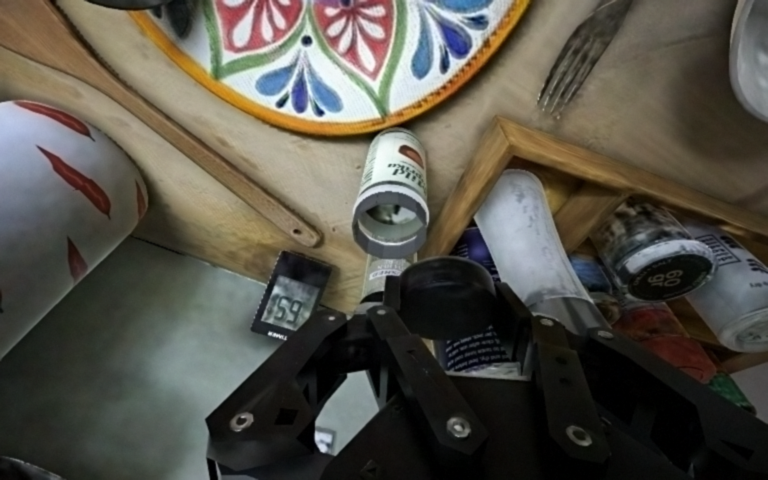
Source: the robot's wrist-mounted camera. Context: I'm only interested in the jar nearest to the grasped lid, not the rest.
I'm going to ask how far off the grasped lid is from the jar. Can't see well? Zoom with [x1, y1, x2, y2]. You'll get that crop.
[250, 140, 570, 460]
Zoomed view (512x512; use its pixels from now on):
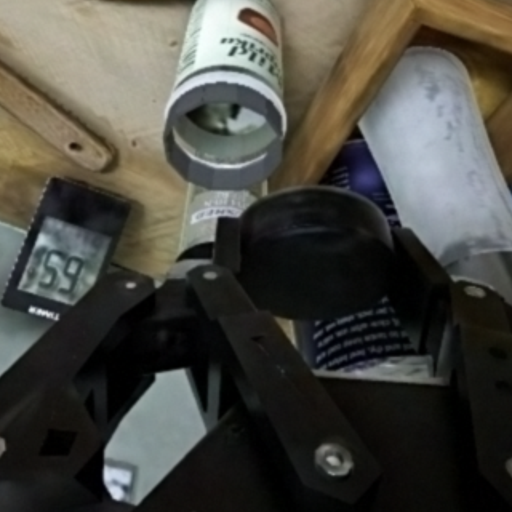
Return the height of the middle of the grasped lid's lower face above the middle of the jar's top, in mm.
33.4
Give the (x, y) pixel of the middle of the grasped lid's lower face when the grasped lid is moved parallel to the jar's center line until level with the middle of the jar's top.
(303, 171)
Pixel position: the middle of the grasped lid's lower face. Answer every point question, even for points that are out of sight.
(309, 239)
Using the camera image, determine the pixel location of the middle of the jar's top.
(222, 149)
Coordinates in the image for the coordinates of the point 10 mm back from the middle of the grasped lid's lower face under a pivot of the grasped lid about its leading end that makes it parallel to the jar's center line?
(311, 263)
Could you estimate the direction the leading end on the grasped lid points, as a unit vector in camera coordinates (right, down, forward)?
[0.06, -0.66, 0.75]
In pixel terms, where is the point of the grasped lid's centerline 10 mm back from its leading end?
(311, 263)
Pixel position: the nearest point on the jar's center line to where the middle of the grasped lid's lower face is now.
(216, 215)
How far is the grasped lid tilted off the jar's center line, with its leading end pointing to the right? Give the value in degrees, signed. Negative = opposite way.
-1
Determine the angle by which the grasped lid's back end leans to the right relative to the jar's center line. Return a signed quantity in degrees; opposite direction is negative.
+1
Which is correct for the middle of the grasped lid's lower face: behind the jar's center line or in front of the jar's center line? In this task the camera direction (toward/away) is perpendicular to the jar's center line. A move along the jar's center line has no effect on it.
Behind
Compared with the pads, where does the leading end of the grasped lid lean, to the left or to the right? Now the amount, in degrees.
0°
